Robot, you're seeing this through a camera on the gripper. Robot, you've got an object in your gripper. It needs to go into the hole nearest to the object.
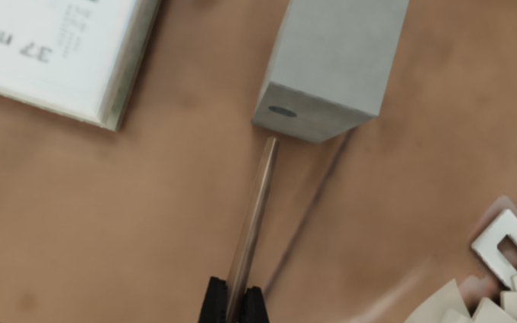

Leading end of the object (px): [275, 136]
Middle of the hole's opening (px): [283, 111]
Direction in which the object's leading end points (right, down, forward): [0.25, -0.96, 0.09]
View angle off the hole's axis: 78°
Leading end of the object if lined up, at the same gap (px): [276, 135]
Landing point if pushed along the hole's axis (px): [281, 113]
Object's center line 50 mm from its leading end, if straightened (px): [242, 250]
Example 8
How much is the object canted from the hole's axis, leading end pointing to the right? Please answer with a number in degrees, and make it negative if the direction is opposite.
-1
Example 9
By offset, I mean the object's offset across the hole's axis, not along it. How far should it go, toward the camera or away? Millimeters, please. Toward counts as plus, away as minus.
+4 mm
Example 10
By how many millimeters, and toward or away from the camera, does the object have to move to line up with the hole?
4 mm toward the camera.
